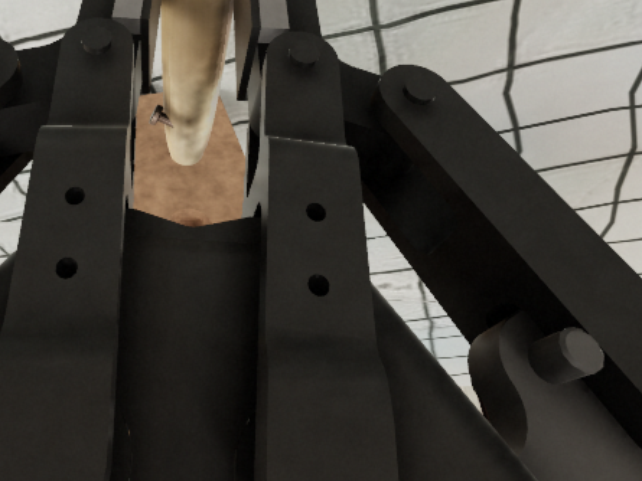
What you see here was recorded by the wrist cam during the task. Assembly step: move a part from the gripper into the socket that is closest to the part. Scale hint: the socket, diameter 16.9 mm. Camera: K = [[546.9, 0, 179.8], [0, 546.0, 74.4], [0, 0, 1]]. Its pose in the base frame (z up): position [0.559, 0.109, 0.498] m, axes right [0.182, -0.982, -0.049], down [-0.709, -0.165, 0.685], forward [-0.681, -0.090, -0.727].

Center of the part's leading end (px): (186, 153)
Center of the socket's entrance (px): (188, 230)
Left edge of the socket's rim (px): (163, 227)
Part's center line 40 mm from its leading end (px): (194, 50)
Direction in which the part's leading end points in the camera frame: [-0.04, 0.77, 0.64]
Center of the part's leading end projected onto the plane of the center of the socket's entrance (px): (180, 207)
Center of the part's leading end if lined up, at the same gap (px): (194, 176)
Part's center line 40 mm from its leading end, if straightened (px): (195, 57)

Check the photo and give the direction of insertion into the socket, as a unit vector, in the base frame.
[-0.99, -0.13, 0.00]

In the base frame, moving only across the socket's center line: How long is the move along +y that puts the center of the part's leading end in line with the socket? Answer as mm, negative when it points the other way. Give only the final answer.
-3

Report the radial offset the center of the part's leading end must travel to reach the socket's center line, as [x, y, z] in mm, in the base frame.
[0.4, -2.9, 8.6]

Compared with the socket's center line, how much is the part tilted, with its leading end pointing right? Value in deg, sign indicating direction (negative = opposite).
1

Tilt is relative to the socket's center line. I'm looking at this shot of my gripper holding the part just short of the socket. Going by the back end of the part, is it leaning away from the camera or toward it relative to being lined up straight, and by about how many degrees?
Away from the camera, 4°

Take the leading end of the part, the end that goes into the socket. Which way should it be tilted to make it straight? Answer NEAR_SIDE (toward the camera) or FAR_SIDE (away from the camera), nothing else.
FAR_SIDE

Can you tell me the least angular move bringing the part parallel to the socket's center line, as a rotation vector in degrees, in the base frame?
[0, -4, -1]

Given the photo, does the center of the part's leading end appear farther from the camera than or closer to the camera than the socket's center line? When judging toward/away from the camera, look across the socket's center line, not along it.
Farther
